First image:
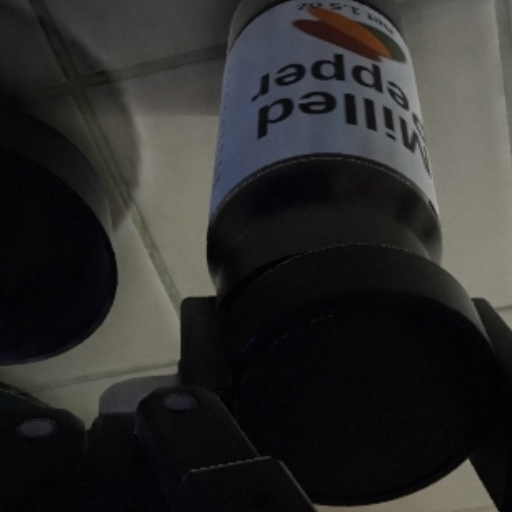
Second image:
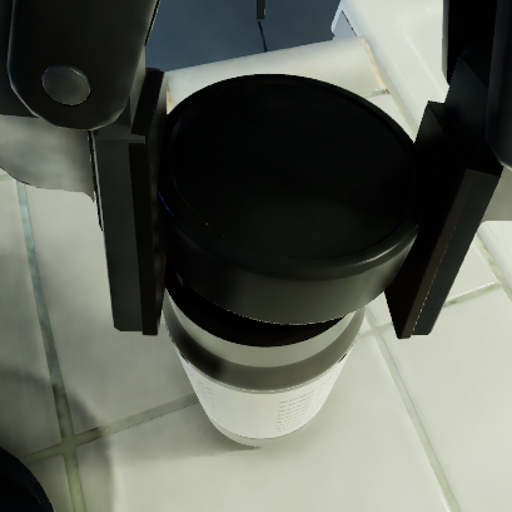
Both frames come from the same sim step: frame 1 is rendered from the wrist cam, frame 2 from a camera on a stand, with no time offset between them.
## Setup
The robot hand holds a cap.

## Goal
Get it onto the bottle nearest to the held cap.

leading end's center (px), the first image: [347, 355]
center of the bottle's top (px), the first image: [326, 336]
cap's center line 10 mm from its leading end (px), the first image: [356, 395]
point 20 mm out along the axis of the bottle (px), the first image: [329, 427]
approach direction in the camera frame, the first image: [0.04, -0.69, 0.73]
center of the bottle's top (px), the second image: [268, 243]
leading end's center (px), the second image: [286, 214]
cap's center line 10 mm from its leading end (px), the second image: [294, 174]
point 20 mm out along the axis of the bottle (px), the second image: [270, 182]
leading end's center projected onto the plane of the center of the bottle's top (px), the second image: [285, 231]
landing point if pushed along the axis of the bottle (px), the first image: [345, 327]

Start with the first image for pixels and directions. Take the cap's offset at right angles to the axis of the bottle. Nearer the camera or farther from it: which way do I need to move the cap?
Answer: Farther from it.

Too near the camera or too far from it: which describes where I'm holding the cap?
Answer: Too near the camera.

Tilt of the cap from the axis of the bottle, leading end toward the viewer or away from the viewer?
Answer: away

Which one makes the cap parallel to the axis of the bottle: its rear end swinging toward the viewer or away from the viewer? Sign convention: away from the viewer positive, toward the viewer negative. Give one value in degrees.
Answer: 8

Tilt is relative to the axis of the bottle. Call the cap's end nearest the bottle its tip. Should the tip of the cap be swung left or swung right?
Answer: It should be swung right.

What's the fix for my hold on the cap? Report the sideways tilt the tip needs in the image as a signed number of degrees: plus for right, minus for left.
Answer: 6°

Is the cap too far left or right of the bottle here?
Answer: right

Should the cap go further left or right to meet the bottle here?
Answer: left
